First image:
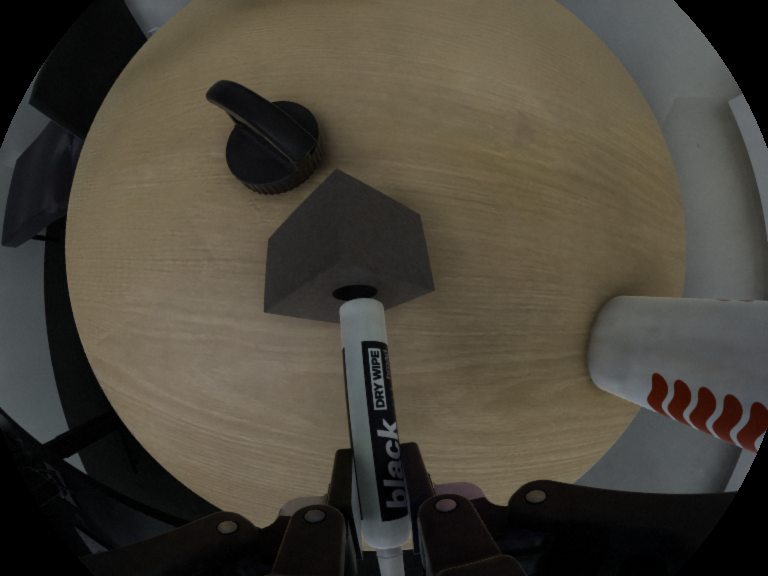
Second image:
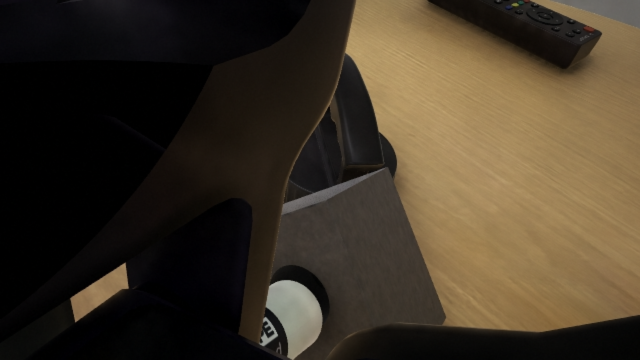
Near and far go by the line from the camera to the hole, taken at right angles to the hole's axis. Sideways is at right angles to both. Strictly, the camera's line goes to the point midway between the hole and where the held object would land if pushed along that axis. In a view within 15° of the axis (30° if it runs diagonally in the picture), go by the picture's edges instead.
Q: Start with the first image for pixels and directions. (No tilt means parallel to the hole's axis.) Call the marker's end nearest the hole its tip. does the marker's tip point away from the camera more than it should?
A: yes
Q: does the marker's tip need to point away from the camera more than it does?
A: no
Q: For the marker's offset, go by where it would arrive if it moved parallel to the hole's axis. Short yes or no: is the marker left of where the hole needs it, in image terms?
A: No
